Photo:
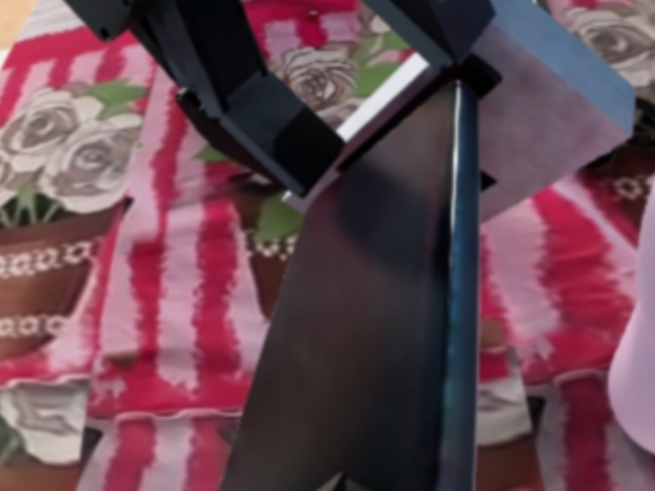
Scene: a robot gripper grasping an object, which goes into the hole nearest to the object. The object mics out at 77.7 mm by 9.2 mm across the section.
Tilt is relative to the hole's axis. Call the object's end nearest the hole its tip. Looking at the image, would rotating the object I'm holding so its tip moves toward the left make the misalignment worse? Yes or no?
Yes

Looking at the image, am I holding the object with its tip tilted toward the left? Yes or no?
Yes

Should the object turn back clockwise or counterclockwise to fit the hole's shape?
counterclockwise

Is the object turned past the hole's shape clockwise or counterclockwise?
clockwise

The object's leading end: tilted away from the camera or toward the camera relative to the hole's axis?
Away

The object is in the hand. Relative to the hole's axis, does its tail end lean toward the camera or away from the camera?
Toward
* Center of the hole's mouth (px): (408, 131)
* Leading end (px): (386, 148)
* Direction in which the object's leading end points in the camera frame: [0.13, -0.51, 0.85]
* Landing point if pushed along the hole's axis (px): (398, 122)
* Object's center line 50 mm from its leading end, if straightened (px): (329, 272)
